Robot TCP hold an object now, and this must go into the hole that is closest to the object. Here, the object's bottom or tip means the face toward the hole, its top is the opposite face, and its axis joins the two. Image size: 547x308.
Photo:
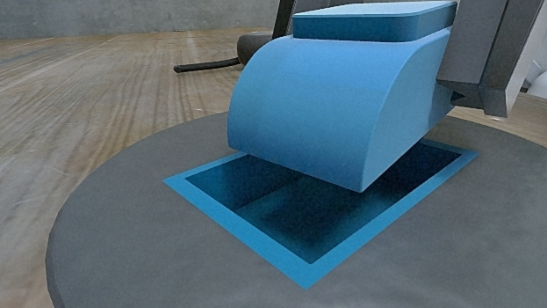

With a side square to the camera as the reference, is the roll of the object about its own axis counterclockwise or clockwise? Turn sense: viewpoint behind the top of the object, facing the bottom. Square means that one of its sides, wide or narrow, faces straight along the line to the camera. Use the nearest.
Clockwise
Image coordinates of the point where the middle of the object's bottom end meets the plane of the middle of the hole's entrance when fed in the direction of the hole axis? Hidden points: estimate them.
(347, 155)
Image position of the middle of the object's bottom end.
(350, 125)
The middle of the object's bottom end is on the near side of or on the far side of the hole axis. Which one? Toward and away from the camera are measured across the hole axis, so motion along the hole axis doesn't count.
Far side
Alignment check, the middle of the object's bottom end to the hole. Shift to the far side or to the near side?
Near side
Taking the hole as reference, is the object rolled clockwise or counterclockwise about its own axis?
Counterclockwise
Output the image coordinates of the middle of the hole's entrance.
(329, 165)
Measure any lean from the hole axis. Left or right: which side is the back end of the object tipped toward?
Left
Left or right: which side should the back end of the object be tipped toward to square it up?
Right
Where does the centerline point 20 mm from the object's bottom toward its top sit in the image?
(354, 31)
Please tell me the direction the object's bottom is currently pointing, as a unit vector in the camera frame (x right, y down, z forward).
[0.07, 0.86, 0.51]
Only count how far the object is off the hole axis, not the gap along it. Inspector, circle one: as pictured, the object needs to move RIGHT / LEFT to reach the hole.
Left
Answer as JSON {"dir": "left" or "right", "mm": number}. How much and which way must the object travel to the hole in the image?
{"dir": "left", "mm": 4.1}
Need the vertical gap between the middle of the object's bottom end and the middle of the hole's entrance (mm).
7.4 mm
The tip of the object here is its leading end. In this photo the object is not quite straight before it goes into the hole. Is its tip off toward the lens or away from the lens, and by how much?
Away from the lens, 3°
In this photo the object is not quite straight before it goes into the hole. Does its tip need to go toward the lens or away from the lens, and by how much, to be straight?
Toward the lens, 3°
